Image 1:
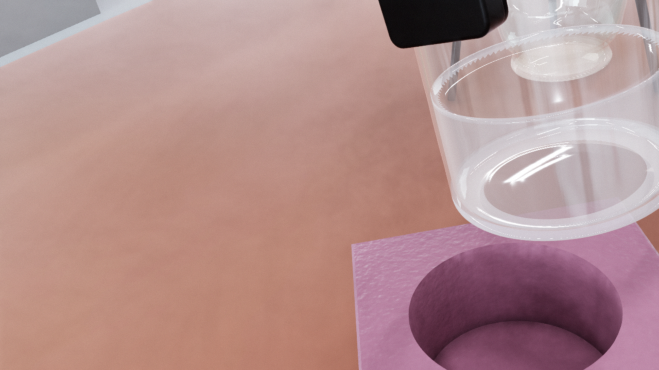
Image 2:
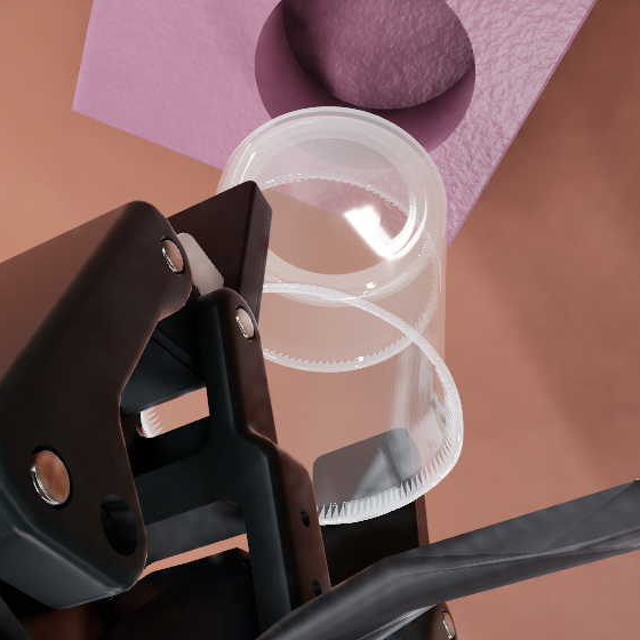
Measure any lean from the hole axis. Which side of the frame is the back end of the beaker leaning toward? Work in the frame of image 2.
Right

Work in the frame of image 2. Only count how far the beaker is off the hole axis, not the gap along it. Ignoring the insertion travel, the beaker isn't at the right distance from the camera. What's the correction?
Bring it closer to the camera.

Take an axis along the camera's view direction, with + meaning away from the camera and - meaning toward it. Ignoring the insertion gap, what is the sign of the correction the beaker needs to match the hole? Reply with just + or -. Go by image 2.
-

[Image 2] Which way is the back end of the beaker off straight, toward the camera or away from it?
Toward the camera, by 5°.

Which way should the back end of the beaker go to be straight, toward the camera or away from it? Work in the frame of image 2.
Away from the camera, by 5°.

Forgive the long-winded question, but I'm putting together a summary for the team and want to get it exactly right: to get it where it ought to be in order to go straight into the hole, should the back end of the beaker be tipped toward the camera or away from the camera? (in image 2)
Away
